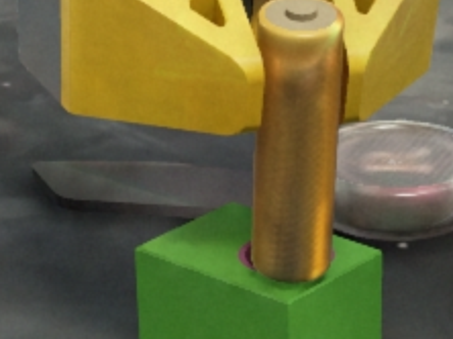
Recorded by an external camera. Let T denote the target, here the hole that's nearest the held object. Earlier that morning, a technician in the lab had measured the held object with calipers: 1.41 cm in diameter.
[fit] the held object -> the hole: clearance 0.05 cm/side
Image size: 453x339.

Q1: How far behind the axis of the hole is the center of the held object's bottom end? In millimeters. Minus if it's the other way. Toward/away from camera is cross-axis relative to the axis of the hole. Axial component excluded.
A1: -7.7
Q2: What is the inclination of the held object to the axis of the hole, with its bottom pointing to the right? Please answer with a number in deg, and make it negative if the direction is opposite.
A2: -2
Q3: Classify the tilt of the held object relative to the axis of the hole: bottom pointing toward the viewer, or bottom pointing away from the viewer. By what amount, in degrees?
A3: 10° away
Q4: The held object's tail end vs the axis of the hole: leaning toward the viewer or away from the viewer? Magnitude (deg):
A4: 10° toward
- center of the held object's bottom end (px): (291, 262)
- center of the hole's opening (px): (286, 254)
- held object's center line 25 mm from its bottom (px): (296, 141)
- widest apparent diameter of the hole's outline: 84 px
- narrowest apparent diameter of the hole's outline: 35 px
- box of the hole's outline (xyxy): [244, 236, 328, 272]
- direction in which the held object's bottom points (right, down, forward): [-0.05, 0.80, 0.60]
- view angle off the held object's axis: 55°
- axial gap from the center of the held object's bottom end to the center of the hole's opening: 2.0 mm
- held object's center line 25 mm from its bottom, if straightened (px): (289, 130)
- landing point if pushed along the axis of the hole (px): (291, 272)
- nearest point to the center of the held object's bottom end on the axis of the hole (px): (286, 244)
